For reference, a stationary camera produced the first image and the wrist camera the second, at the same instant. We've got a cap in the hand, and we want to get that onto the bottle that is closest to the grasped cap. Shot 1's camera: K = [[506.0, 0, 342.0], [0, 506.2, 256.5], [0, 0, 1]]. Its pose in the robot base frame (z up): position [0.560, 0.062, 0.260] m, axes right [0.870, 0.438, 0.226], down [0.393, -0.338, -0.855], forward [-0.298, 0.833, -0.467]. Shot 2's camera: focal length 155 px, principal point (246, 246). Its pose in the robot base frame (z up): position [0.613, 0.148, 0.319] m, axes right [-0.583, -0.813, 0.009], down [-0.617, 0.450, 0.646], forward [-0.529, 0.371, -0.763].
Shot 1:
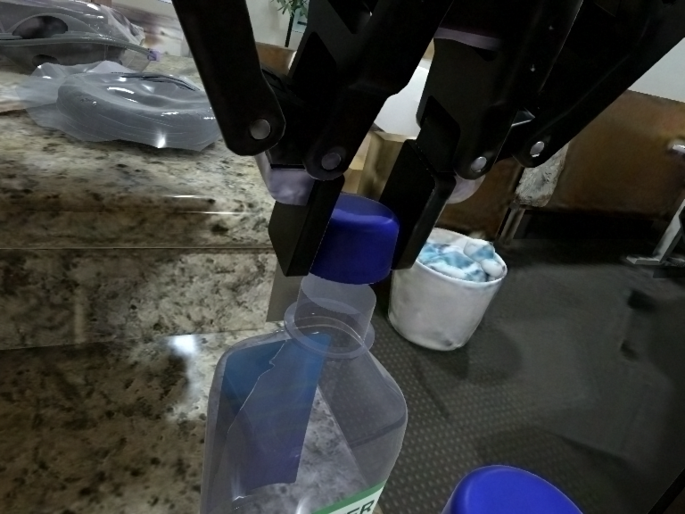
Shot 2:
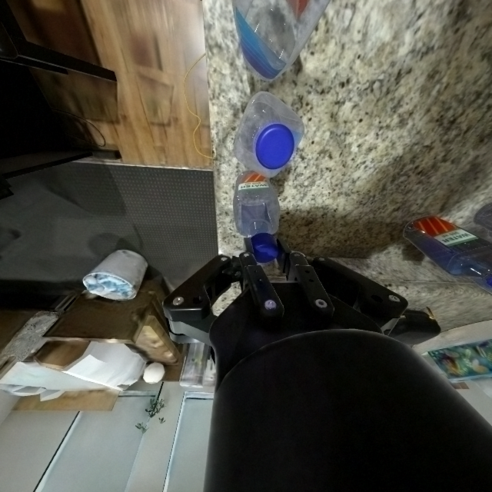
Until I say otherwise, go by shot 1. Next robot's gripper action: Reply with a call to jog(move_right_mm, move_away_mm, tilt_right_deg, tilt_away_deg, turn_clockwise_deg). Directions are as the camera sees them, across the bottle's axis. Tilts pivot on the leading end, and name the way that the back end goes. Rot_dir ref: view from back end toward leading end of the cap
jog(1.5, 1.5, 3, -2, 0)

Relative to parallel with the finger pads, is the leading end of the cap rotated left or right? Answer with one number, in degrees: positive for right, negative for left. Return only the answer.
0

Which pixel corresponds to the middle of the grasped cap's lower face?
(342, 261)

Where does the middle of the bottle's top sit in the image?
(339, 290)

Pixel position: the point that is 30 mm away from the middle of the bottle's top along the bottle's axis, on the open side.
(361, 209)

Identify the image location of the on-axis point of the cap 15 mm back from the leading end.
(350, 217)

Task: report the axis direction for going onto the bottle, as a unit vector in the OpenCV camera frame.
[-0.23, 0.85, 0.47]

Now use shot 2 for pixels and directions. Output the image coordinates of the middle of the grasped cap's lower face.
(262, 243)

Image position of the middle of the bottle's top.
(259, 237)

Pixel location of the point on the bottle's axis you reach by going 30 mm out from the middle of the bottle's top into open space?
(261, 254)

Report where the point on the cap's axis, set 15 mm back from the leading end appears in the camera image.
(263, 252)

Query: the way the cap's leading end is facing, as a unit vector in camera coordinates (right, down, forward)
[-0.04, -0.69, 0.72]

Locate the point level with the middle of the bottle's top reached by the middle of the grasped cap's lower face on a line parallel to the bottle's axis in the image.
(261, 236)

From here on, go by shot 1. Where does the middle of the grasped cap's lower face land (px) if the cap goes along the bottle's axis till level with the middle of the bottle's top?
(334, 291)

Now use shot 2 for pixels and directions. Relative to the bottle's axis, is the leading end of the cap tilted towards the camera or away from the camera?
towards
